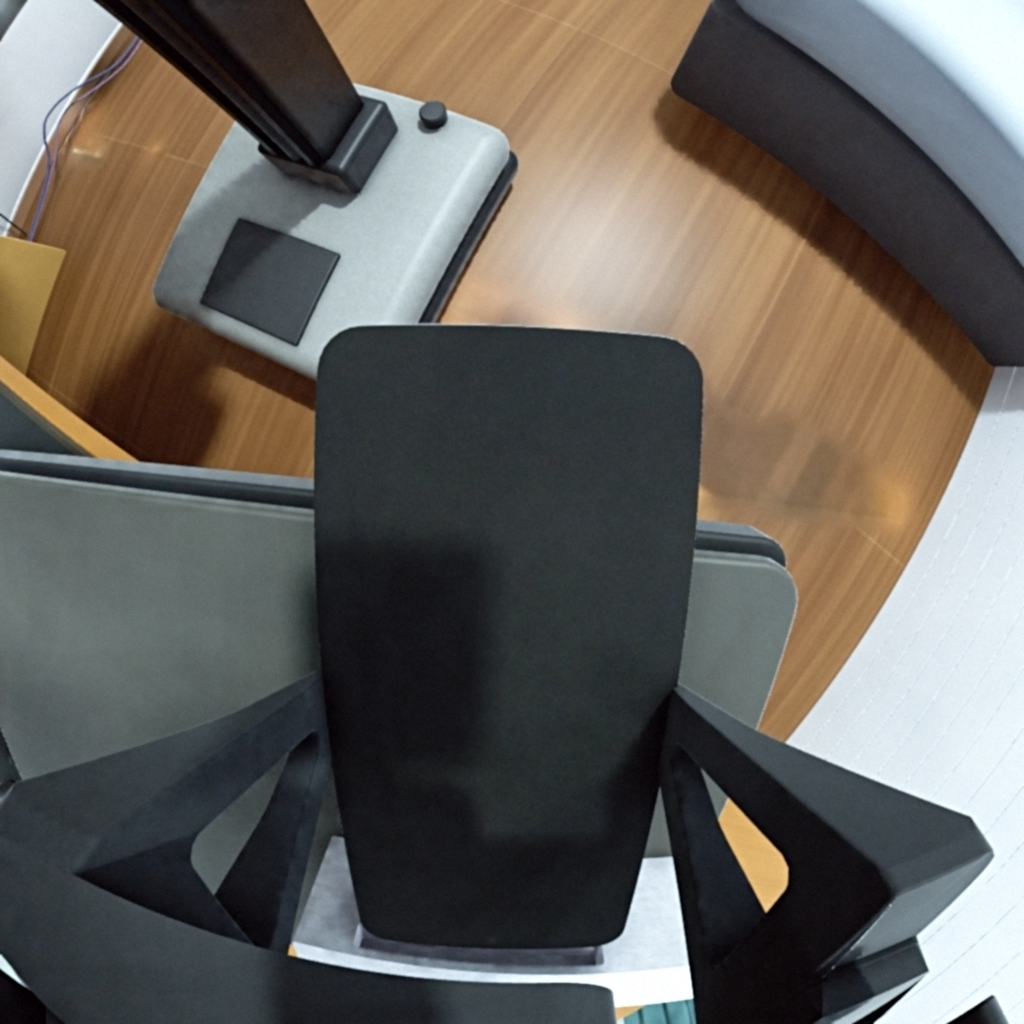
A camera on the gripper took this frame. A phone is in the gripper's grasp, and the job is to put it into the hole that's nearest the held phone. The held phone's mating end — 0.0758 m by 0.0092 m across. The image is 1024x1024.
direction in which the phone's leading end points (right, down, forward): [-0.04, 0.99, 0.12]
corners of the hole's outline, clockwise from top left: [358, 922], [601, 940], [604, 965], [352, 946]
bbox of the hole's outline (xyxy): [352, 922, 604, 965]
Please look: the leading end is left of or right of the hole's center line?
right
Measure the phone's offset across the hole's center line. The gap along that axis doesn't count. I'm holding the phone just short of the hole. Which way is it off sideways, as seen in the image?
Right.
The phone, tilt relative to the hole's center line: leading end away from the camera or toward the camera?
toward
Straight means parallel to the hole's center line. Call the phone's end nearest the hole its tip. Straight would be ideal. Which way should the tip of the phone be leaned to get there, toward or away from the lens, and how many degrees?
Away from the lens, 5.4°
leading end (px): [491, 939]
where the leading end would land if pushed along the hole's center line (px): [490, 950]
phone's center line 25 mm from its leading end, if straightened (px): [498, 895]
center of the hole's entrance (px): [479, 950]
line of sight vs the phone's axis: 35.9 deg
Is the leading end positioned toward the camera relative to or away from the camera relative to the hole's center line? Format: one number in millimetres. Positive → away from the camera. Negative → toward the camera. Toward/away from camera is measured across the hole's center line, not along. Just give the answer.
0
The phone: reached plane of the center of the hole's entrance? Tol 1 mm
no
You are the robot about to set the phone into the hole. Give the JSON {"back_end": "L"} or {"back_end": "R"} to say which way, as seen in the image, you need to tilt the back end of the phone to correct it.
{"back_end": "R"}
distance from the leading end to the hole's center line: 3 mm
